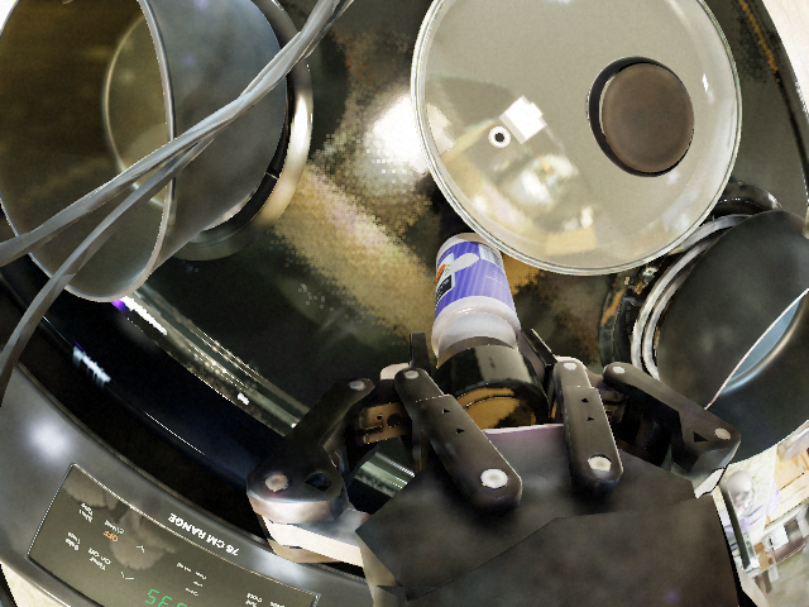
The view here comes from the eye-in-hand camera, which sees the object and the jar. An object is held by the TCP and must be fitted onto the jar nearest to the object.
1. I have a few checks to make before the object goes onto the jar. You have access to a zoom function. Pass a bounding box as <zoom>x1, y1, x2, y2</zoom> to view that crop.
<zoom>380, 250, 570, 440</zoom>
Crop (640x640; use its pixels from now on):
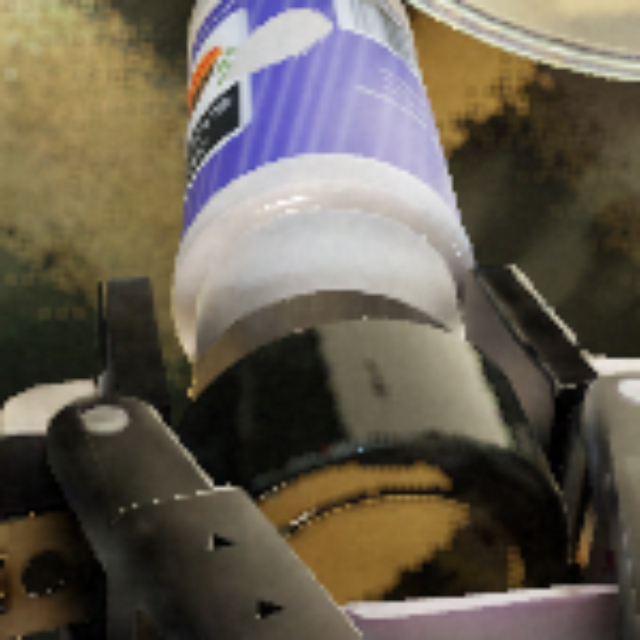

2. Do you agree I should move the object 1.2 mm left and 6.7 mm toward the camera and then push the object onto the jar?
Not yet. That move goes the wrong way. Swing the object's tail end 7 deg left and 5 deg away from the camera, pivoting on its leading end. Shift the object 1.2 mm left and 6.7 mm away from the camera. Then push it straight on.

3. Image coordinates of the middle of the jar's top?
[332, 401]

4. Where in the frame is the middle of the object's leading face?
[346, 469]

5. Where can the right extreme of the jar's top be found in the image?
[474, 388]

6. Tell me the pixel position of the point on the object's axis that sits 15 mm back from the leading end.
[369, 559]

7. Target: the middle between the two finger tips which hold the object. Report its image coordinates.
[303, 335]

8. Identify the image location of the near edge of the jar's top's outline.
[323, 291]

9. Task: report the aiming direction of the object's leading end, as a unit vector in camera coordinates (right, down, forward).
[0.00, -0.47, 0.88]

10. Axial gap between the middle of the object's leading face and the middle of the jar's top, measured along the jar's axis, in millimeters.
18.5 mm

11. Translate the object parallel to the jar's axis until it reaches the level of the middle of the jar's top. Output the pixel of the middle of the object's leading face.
[339, 364]

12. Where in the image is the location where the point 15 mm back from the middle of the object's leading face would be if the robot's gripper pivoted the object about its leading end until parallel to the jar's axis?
[353, 568]

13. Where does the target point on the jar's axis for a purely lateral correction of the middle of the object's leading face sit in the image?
[339, 506]

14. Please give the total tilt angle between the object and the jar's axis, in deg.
9 deg
